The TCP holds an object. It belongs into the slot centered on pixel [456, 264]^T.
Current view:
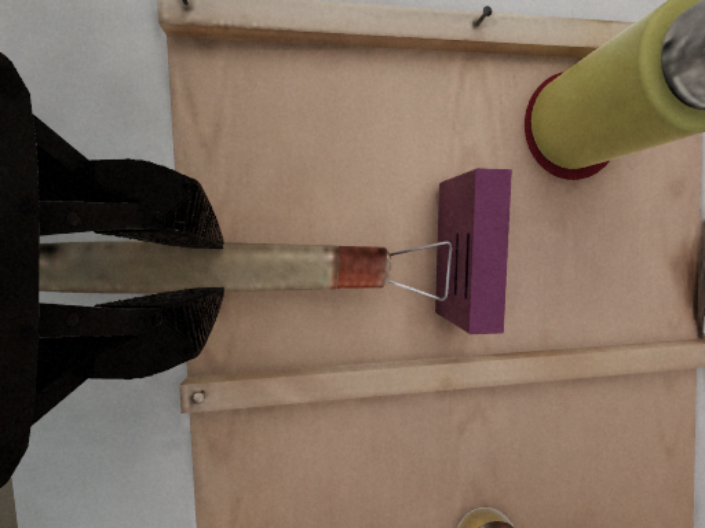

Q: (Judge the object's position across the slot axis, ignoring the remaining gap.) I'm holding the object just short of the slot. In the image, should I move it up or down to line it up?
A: up
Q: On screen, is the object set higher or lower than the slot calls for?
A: lower
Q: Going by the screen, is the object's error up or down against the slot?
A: The error is down on the screen.
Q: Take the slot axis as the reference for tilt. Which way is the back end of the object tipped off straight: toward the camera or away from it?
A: The back end is tipped toward the camera.
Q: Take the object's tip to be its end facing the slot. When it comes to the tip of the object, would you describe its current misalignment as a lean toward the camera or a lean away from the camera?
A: Away
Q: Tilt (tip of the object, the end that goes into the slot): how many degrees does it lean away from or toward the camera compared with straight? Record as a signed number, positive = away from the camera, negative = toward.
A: 12°
